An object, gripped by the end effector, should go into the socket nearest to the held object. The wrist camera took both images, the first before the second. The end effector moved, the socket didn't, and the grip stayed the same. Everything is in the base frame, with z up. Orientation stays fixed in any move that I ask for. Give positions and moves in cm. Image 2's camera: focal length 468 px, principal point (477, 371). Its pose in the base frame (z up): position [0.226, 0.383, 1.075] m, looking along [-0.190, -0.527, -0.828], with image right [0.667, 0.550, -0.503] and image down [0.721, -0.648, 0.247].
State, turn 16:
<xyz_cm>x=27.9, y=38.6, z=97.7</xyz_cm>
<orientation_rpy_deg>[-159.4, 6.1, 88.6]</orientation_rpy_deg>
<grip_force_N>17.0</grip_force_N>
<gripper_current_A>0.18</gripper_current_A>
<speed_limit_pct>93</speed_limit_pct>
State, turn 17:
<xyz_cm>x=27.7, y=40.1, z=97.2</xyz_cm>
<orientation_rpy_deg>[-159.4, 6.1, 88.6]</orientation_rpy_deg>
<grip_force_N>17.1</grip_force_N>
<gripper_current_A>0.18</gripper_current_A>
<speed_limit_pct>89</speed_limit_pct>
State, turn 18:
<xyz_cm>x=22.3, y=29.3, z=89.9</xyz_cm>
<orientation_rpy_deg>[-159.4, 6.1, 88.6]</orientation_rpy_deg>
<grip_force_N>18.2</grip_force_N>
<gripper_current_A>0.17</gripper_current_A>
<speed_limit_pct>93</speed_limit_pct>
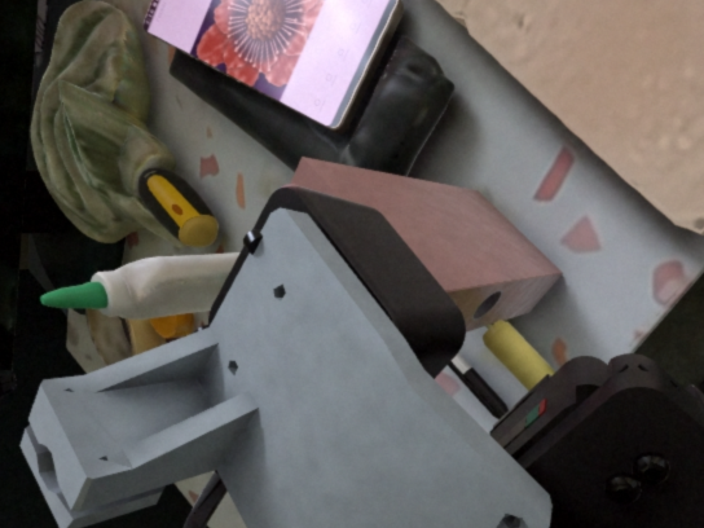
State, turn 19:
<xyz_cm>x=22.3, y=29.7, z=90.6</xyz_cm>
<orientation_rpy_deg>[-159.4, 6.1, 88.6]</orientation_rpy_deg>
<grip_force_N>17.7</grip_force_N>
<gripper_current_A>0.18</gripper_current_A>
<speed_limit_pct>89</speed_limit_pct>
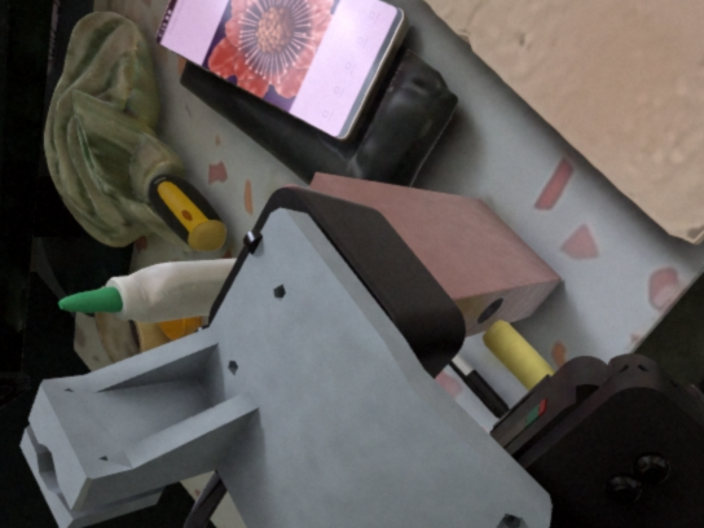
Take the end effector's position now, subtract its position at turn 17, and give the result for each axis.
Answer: x=-5.4, y=-10.4, z=-6.6
